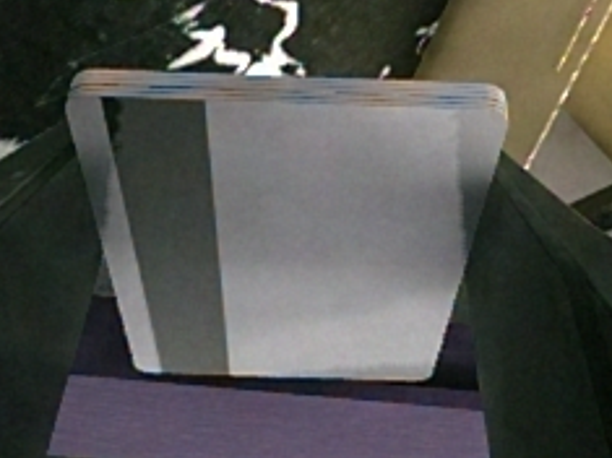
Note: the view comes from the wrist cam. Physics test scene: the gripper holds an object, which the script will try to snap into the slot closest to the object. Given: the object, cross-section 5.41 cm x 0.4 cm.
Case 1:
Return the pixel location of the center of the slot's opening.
(352, 360)
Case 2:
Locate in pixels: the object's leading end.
(284, 365)
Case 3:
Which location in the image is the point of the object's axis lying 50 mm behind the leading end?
(286, 233)
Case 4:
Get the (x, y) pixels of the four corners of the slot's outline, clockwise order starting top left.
(208, 329), (505, 354), (506, 394), (200, 367)
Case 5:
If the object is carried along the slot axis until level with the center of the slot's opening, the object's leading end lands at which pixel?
(286, 373)
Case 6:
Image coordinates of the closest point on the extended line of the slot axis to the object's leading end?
(352, 352)
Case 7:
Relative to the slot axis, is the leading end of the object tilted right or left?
left
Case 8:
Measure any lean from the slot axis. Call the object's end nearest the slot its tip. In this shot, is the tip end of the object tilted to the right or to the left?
It's tilted to the left.
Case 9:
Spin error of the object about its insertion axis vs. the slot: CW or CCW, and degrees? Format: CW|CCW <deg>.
CCW 5
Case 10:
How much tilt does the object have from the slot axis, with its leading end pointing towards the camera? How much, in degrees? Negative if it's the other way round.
-4
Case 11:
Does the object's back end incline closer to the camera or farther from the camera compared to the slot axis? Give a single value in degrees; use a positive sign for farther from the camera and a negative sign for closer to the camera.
-4
